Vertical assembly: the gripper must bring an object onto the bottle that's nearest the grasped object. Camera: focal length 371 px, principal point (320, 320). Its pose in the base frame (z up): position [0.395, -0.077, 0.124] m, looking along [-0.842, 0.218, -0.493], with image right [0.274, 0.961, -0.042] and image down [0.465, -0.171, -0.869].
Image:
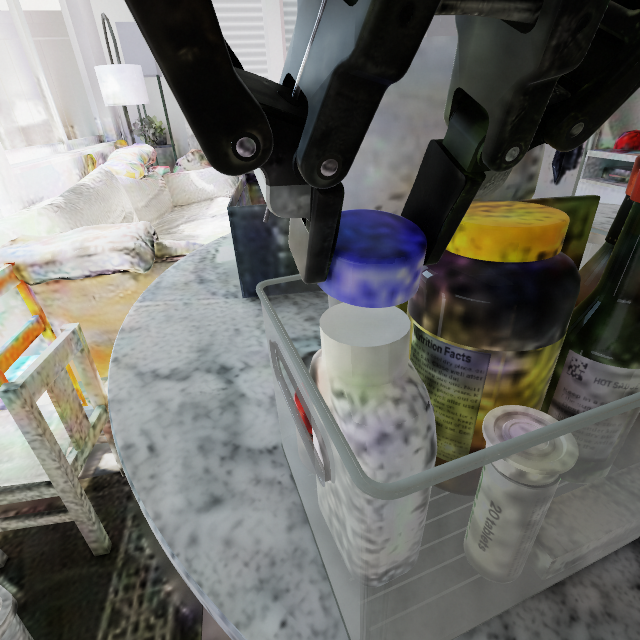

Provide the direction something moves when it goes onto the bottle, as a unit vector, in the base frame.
[0.00, 0.00, -1.00]

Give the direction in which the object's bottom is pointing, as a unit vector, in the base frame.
[-0.18, -0.02, -0.98]

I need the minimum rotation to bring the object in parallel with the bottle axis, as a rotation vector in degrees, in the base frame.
[1, -10, 0]

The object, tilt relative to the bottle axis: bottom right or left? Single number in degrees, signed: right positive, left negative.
-5

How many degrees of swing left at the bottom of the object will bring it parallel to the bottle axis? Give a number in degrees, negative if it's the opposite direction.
-5

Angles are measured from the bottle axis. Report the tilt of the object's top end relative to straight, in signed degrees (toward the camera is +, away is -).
+9°

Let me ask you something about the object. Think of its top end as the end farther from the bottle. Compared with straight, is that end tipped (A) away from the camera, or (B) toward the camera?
B
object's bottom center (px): (365, 275)
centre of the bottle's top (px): (364, 320)
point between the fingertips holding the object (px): (363, 258)
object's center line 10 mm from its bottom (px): (368, 251)
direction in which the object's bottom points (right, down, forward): [-0.03, 0.77, 0.63]
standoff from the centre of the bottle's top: 18.7 mm
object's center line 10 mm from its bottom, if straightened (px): (366, 249)
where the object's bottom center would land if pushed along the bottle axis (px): (364, 320)
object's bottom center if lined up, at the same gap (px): (365, 276)
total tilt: 10 degrees
